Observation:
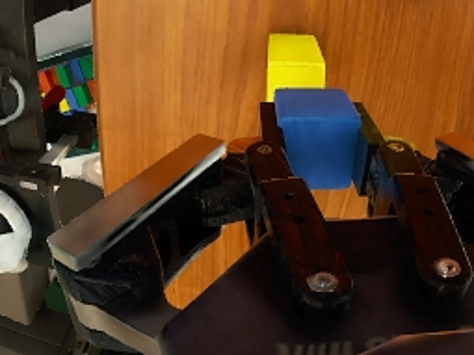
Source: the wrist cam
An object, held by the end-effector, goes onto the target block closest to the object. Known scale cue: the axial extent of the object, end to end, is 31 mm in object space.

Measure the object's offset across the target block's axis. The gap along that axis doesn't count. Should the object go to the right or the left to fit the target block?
It should go to the left.

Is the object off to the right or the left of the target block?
It's off to the right.

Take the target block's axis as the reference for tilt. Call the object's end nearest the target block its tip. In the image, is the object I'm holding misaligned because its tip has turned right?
No
